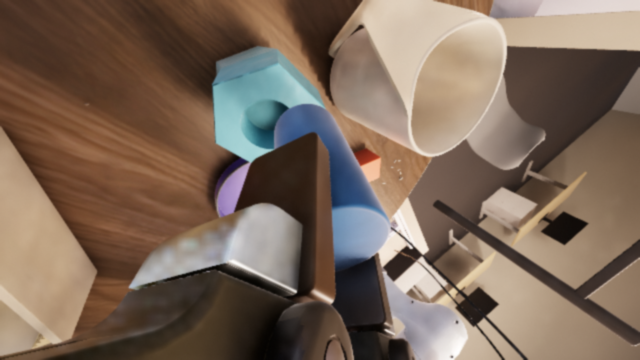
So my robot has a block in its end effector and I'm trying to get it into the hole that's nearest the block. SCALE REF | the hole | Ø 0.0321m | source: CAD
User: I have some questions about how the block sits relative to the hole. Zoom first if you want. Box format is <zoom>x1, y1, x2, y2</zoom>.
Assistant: <zoom>120, 30, 430, 340</zoom>
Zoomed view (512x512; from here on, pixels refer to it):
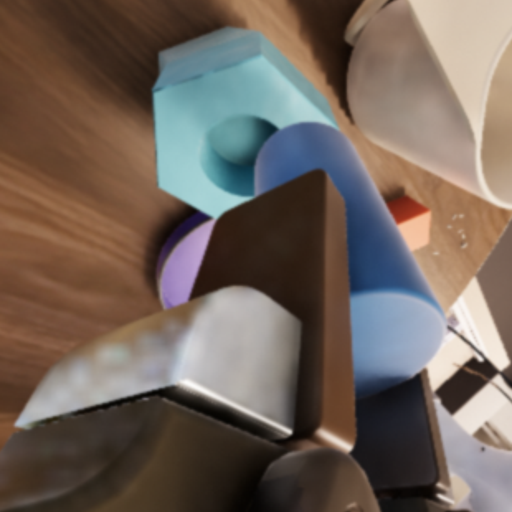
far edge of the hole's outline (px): (252, 196)
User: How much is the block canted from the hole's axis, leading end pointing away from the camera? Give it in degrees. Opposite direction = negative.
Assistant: 4
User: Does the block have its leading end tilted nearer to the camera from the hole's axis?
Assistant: no
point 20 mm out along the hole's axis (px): (246, 192)
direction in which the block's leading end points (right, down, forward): [-0.18, -0.64, 0.75]
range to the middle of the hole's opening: 12.8 cm
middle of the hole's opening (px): (247, 159)
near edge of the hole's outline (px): (240, 114)
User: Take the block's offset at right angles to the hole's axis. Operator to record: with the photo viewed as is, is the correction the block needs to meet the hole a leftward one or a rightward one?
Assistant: Leftward
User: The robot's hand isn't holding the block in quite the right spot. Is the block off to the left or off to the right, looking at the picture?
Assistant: It's off to the right.
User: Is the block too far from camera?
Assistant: No
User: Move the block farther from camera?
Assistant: Yes
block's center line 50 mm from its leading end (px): (344, 309)
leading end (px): (307, 172)
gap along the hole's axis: 27.2 mm
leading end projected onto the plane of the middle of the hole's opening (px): (298, 129)
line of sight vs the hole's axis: 30 degrees
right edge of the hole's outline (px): (292, 156)
